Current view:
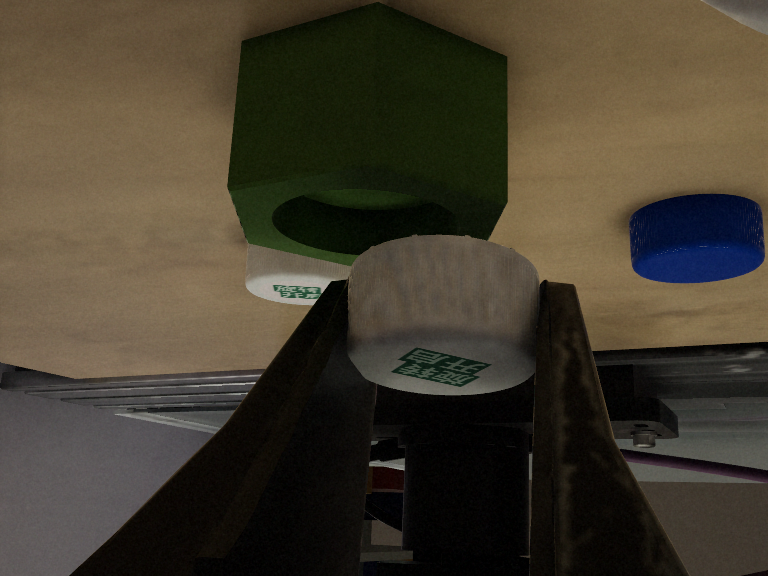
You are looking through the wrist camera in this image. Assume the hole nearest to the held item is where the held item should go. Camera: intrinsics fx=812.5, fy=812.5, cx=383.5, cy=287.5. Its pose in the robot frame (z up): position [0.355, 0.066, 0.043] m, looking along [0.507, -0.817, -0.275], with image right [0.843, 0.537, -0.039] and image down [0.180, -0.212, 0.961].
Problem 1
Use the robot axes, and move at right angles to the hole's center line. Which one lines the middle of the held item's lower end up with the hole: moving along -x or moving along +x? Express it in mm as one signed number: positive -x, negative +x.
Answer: 9.1

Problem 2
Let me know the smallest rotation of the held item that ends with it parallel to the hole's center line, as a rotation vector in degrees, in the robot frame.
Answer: [6, 6, 0]

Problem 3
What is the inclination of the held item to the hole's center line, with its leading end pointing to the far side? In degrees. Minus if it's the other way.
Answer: 9

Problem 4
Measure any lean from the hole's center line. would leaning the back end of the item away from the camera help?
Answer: yes

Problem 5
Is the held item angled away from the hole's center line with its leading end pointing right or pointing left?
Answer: right

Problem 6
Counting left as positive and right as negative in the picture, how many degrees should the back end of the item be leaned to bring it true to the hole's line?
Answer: -2°

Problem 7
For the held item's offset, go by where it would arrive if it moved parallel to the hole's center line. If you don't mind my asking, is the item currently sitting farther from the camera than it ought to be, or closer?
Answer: closer

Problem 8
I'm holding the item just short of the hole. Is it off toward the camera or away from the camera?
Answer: It's off toward the camera.

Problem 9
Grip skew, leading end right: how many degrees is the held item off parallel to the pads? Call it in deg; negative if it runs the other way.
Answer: -1

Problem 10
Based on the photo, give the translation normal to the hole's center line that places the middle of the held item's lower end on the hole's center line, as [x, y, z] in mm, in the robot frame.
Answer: [-9.1, -9.9, 0.0]

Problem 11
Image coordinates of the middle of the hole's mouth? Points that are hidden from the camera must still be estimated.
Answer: [366, 226]

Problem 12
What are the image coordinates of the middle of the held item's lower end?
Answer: [443, 278]

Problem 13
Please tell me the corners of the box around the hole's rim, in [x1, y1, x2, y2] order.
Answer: [272, 189, 459, 255]

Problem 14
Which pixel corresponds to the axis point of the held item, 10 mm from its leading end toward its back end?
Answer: [441, 336]

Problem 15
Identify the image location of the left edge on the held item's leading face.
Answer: [350, 272]

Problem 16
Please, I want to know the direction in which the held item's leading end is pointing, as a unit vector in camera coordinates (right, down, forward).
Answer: [0.07, -0.91, 0.42]

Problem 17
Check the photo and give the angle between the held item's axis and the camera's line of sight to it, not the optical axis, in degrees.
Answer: 64

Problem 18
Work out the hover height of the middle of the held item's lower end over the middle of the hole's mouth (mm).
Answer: 9.6

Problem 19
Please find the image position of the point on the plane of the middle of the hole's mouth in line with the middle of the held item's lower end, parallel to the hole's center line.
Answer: [444, 221]

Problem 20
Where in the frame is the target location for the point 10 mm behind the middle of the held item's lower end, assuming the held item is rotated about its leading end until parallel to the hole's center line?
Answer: [442, 339]
